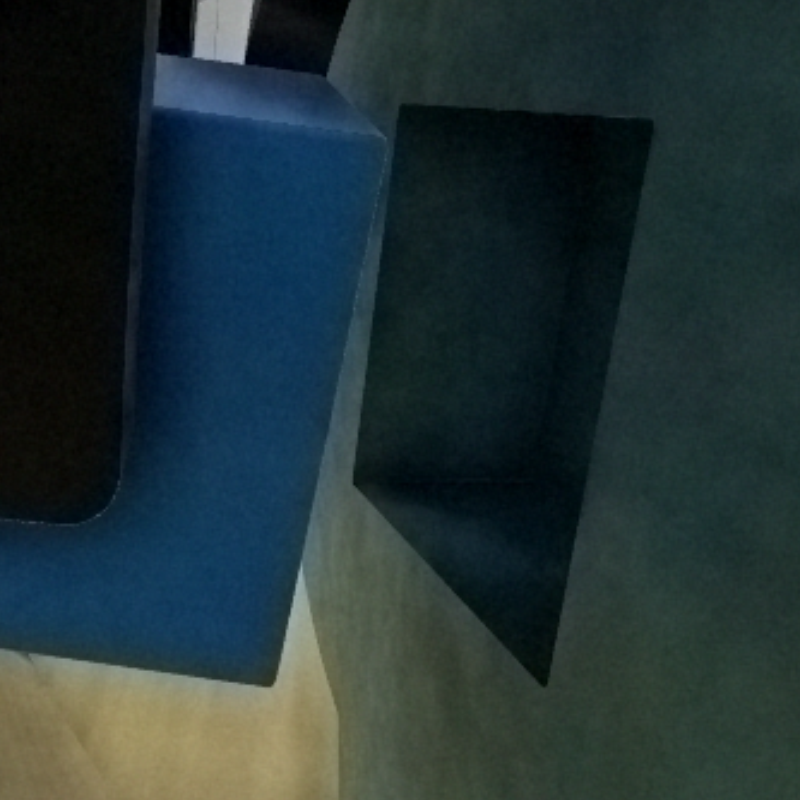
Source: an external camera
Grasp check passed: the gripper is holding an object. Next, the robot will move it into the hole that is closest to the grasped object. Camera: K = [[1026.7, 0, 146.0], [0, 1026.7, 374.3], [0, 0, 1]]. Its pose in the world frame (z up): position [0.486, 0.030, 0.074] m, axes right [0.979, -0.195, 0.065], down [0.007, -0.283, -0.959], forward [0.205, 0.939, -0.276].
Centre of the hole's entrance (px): (461, 351)
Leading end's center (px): (303, 343)
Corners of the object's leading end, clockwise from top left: (324, 74), (391, 139), (275, 692), (255, 452)
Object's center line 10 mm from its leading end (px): (154, 322)
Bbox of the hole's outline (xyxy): [351, 103, 655, 691]
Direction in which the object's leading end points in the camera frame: [0.99, 0.14, -0.01]
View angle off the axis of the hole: 63°
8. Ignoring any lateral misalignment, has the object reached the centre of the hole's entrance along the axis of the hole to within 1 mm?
No
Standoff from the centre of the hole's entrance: 11.6 mm
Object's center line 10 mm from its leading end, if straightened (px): (155, 339)
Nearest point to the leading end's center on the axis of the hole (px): (300, 347)
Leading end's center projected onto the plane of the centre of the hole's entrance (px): (465, 347)
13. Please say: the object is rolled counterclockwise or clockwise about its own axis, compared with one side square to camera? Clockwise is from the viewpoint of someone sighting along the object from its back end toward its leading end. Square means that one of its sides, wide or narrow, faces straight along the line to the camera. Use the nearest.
Clockwise
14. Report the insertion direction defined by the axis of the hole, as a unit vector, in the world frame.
[1.00, -0.04, 0.00]
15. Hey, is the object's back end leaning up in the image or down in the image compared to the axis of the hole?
Up
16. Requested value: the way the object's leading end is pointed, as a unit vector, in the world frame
[0.97, -0.25, -0.06]
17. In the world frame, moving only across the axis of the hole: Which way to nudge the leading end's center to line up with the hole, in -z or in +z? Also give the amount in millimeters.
-z, 0.4 mm
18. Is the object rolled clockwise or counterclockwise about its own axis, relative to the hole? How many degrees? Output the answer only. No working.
Clockwise, 7°
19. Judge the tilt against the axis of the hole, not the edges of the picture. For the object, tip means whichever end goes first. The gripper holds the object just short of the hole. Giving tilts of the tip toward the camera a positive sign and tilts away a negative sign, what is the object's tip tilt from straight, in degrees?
+11°
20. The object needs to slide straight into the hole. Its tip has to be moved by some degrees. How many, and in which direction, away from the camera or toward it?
11 degrees, away from the camera.
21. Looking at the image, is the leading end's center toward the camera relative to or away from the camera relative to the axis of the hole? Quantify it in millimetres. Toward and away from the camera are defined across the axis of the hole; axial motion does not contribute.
Toward, 0.6 mm
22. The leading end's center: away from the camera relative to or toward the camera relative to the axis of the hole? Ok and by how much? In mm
Toward, 0.6 mm
